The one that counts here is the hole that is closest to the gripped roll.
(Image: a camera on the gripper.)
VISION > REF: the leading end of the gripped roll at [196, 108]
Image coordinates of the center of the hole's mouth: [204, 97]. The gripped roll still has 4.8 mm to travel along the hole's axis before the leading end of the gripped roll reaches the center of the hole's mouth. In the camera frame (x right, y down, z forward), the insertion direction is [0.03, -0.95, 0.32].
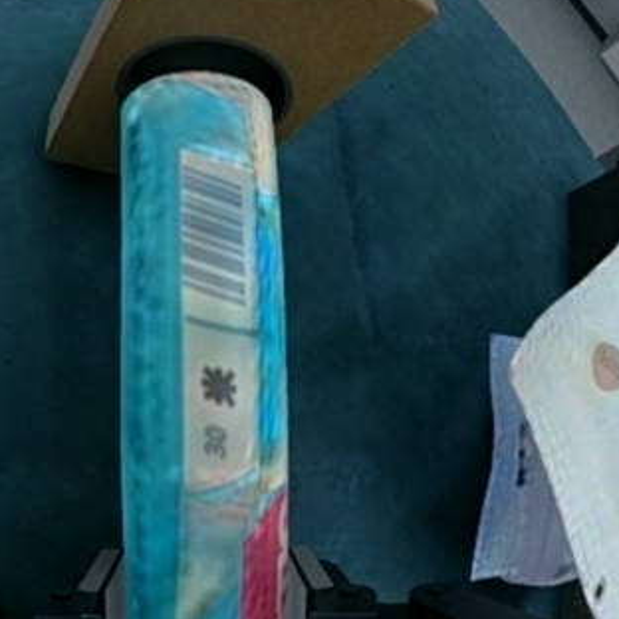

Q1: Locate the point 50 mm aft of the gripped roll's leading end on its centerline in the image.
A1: [201, 266]
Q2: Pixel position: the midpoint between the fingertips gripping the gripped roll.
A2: [205, 586]
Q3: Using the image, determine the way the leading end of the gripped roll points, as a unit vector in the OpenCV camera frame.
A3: [-0.01, -0.98, 0.19]
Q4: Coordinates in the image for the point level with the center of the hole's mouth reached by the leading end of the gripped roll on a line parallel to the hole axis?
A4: [197, 96]
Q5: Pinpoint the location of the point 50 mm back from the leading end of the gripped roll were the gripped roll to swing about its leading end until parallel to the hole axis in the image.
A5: [194, 258]
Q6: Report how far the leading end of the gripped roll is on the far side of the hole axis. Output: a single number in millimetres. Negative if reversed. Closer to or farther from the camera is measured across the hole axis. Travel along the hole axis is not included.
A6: -0.3
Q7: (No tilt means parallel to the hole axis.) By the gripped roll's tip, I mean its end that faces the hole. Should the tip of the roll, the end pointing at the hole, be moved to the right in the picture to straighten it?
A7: Yes
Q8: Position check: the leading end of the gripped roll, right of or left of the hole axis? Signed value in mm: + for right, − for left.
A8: -2.3
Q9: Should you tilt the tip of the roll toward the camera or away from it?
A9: away
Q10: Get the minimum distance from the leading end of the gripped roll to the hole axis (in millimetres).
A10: 2.3 mm
